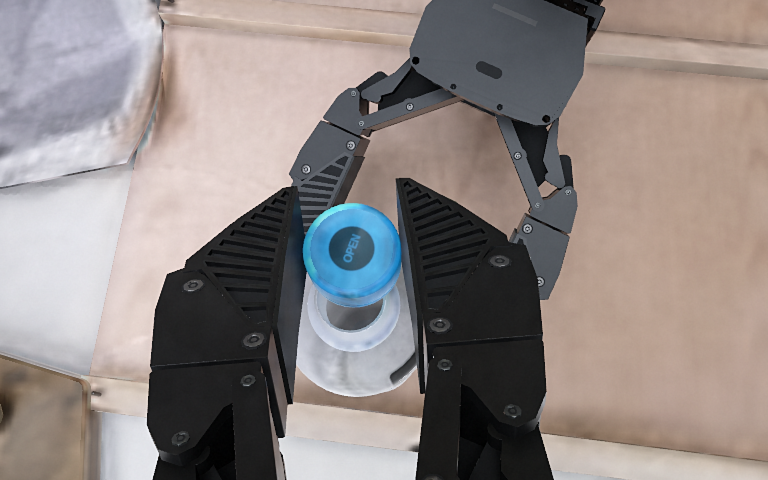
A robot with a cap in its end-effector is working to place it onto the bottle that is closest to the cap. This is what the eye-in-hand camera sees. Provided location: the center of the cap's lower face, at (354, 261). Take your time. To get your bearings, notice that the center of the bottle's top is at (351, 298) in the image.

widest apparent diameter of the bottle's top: 75 px
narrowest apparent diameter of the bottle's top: 73 px
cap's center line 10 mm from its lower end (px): (352, 253)
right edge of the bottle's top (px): (388, 298)
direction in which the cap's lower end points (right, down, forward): [0.01, 0.27, 0.96]
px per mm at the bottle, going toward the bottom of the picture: 3.0
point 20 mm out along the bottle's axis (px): (346, 288)

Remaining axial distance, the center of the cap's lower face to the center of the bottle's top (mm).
Hard to tell from nearly end-on: roughly 0 to 12 mm. A look from the side would help.
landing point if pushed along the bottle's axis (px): (355, 264)

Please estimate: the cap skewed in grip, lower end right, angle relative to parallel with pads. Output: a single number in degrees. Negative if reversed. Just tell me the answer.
-0.1

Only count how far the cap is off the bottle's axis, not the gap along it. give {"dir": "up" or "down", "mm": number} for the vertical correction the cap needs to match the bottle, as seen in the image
{"dir": "down", "mm": 11.5}
